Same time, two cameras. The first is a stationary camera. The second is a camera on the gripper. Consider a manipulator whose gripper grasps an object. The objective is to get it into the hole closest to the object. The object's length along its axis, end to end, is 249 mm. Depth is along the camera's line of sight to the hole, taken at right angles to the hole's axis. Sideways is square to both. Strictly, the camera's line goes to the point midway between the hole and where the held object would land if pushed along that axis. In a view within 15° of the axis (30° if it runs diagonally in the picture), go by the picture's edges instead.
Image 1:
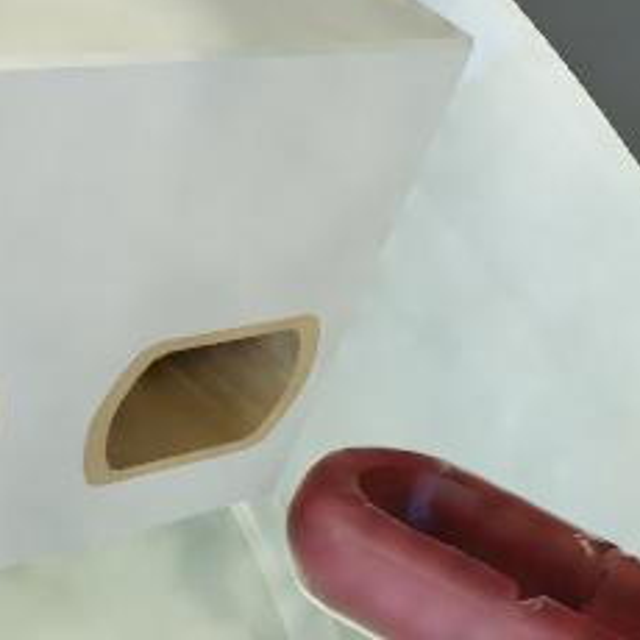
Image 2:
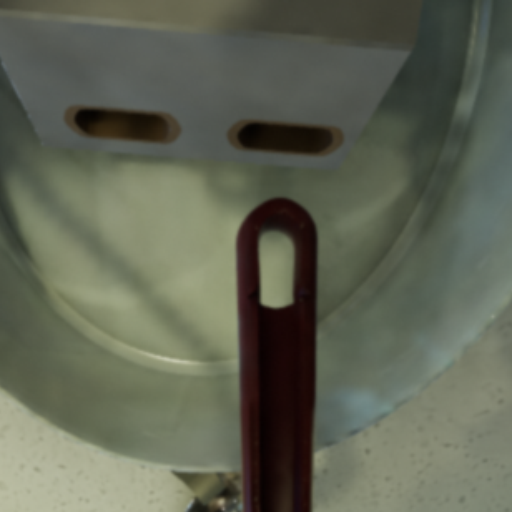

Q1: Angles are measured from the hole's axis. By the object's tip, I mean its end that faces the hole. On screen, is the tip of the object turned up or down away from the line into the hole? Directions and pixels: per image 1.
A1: down

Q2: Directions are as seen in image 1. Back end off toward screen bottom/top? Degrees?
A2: Toward screen top, 11°
